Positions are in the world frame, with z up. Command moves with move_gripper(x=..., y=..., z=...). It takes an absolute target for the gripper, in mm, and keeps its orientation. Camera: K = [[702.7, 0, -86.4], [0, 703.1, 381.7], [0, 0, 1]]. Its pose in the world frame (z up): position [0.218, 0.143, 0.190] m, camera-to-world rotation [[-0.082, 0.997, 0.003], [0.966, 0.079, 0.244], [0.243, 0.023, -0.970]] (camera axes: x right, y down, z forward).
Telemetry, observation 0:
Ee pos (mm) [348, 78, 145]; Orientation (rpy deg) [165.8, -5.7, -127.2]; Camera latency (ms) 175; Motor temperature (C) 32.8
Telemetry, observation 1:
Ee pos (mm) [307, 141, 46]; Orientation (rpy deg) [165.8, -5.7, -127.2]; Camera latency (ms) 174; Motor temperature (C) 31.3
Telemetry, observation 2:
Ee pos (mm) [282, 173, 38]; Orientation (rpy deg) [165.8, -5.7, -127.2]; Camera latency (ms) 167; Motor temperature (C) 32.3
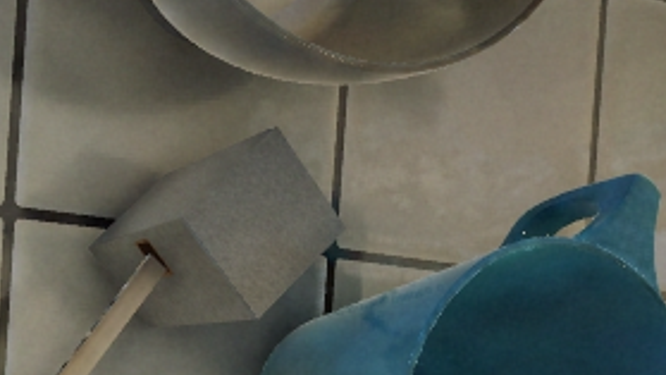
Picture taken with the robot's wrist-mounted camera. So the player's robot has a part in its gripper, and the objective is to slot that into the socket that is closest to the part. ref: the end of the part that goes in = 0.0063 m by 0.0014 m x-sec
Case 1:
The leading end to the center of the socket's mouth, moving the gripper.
move_gripper(x=281, y=173, z=36)
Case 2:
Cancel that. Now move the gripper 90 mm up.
move_gripper(x=282, y=173, z=128)
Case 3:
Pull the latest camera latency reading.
167 ms
